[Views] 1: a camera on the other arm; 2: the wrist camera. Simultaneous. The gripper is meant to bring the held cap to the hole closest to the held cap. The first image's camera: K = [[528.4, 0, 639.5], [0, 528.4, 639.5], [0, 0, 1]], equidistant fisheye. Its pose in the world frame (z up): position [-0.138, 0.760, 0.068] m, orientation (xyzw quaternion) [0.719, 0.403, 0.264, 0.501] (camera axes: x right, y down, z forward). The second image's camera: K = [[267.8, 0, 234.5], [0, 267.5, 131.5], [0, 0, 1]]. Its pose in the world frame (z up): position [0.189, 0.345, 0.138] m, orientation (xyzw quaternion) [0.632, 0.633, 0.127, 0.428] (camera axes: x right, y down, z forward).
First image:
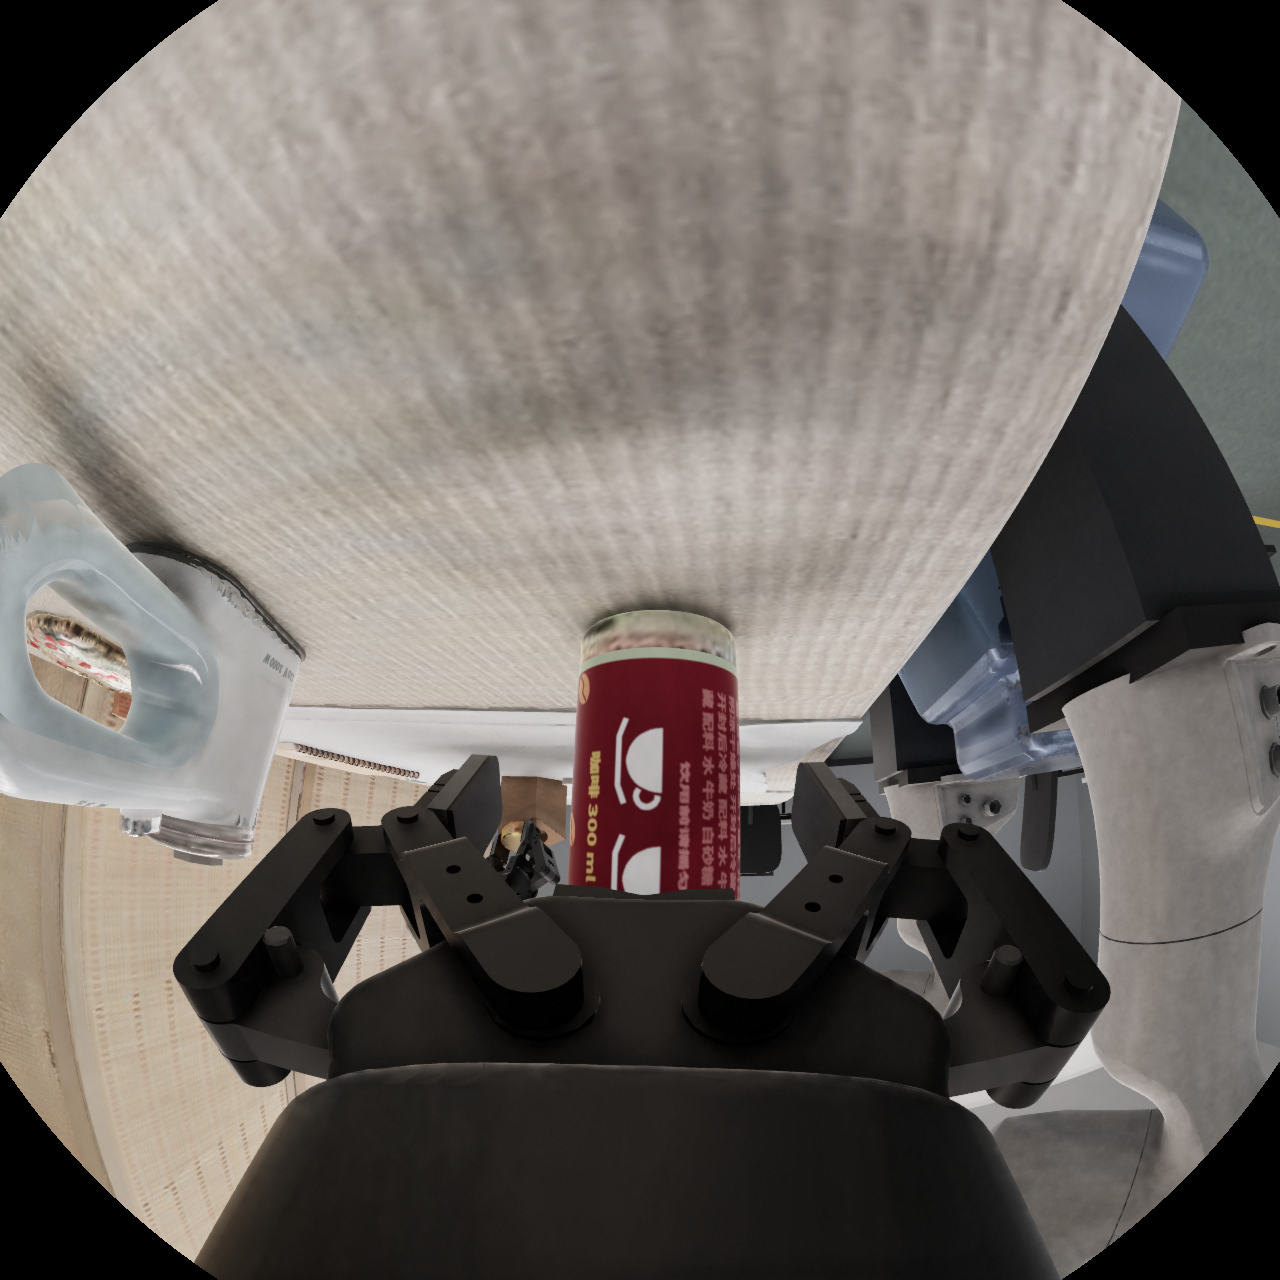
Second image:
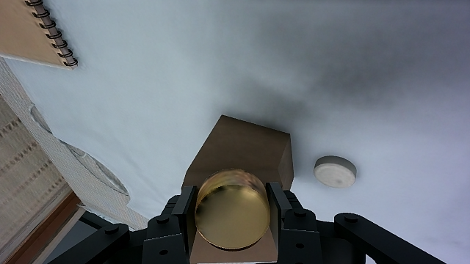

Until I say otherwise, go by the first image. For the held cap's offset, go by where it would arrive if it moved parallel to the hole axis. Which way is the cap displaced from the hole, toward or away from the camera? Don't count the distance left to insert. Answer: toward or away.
toward

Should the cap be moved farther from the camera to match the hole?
Yes

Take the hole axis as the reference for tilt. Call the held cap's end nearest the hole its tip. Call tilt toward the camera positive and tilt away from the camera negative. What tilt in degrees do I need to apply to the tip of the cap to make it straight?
+3°
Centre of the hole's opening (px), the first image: (531, 836)
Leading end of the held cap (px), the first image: (518, 830)
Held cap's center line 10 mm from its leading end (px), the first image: (518, 837)
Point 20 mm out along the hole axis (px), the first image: (531, 849)
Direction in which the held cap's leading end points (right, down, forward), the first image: [-0.12, -0.52, 0.84]
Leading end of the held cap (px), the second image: (232, 199)
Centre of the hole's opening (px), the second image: (232, 226)
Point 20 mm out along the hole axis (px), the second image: (232, 251)
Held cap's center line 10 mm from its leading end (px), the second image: (232, 209)
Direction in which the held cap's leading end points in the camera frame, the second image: [-0.02, -0.33, 0.94]
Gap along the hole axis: 5.5 mm
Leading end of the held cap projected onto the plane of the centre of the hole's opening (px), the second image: (232, 193)
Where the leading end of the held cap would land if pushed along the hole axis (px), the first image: (518, 827)
